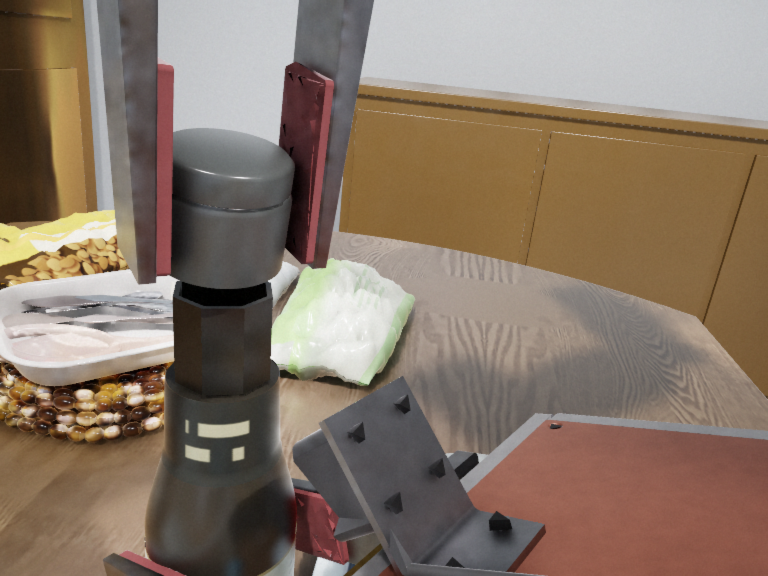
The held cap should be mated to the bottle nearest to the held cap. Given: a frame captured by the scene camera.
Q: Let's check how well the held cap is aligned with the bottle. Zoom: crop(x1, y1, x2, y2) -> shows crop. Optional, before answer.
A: crop(110, 80, 390, 360)
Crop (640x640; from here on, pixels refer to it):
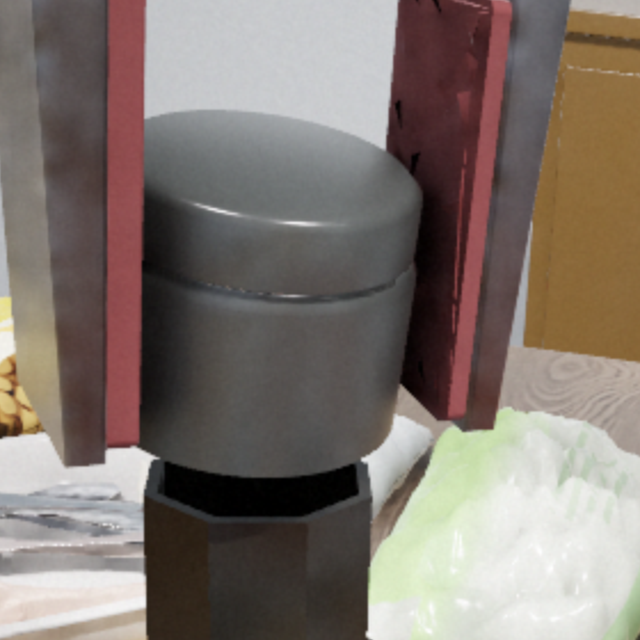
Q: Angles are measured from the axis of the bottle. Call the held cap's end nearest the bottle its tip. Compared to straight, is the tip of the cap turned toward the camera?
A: No
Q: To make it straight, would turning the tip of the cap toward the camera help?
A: Yes
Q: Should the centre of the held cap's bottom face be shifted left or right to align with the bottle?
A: right
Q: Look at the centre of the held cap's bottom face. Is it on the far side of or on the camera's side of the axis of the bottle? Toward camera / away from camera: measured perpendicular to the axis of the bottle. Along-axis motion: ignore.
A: camera's side
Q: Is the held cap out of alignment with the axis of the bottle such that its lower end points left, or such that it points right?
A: left
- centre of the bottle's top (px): (260, 477)
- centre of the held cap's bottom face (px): (247, 400)
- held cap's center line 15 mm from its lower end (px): (259, 271)
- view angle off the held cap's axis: 61°
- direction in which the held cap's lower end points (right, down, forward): [-0.21, 0.85, 0.49]
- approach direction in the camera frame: [-0.10, 0.93, 0.36]
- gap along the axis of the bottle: 10.0 mm
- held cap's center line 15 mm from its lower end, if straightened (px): (247, 262)
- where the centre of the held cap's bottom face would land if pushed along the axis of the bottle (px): (247, 486)
